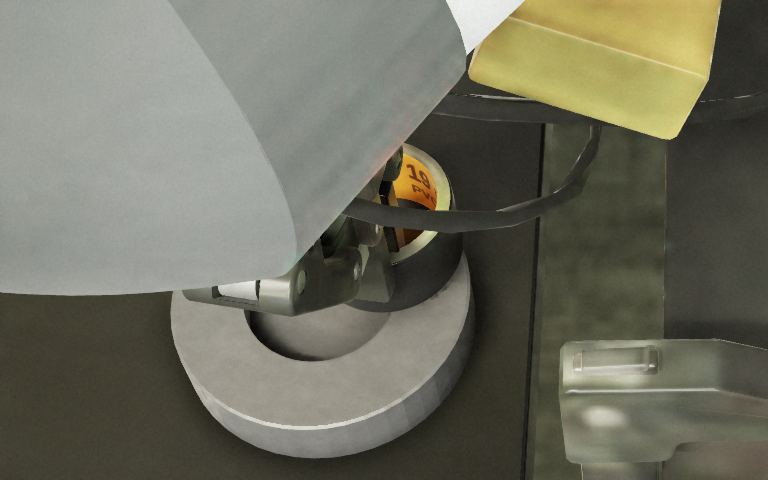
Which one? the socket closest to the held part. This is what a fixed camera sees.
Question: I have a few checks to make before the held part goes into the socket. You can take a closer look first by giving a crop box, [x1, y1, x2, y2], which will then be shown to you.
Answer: [100, 10, 570, 480]
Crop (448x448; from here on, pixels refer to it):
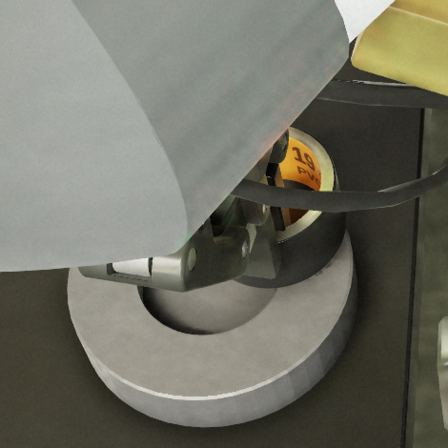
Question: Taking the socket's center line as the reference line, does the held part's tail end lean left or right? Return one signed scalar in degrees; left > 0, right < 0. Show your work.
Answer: Lower end at (274, 227)
10 mm back along its center line: (269, 209)
If it were straight, that would be at (270, 210)
The difference has a component of 0.6 px left
At about 3.14 px/mm, that's 0.6 / 3.14 = 0.2 mm
Its tail end leans asin(0.2 / 10) = 1° that way, so its lower end points right
Final answer: 1
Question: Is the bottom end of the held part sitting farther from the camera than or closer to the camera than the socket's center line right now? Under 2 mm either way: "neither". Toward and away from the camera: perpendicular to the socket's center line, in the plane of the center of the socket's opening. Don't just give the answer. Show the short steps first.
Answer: Lower end at (274, 227), socket at (208, 269)
Gap along the axis ≈ 1.5 mm
Pushed straight in, it lands at (274, 230)
Its miss has a component of 20.1 px farther from the camera
Scale that way ≈ 2.57 px/mm
Offset = 20.1 / 2.57 = 7.8 mm
Final answer: farther
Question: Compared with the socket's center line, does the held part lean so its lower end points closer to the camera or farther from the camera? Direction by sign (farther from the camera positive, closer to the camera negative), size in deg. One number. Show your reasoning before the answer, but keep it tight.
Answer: If it were straight, the held part would be seen about 35° from end-on
It's seen about 35° from end-on
Its tail end leans 35 - 35 = 0°
Final answer: 0
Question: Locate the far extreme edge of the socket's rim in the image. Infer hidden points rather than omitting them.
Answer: (193, 210)
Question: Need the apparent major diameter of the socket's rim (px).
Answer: 149 px
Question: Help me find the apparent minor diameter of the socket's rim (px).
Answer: 125 px
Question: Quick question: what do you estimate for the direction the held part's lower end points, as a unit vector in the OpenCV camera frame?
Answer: [0.16, 0.56, 0.81]
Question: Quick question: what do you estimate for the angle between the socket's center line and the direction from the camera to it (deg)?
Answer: 34°
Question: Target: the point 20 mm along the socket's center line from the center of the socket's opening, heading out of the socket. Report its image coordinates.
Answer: (197, 235)
